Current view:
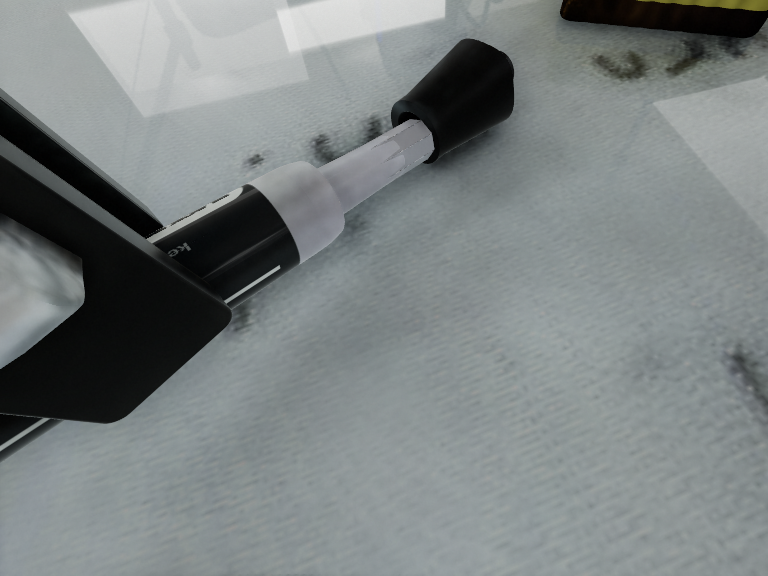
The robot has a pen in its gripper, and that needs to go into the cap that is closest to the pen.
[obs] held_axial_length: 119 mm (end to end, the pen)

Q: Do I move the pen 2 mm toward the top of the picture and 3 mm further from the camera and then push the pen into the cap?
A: No. Swing the pen's tail end 5° toward the bottom of the picture and 7° further from the camera, pivoting on its leading end. Then make that move, and push it straight in.

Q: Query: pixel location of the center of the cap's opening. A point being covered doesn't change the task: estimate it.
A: (414, 133)

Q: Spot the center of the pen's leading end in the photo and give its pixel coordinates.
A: (418, 139)

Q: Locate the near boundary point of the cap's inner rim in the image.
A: (424, 125)

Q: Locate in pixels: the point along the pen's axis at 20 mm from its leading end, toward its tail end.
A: (349, 180)

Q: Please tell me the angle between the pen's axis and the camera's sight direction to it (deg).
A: 51

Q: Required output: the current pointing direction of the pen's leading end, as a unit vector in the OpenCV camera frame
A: [0.72, -0.56, 0.40]

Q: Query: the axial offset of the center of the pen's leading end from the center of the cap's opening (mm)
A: 1

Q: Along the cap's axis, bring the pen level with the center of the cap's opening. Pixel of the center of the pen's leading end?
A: (423, 136)

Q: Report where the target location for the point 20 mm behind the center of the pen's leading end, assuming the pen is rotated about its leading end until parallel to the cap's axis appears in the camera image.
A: (350, 191)
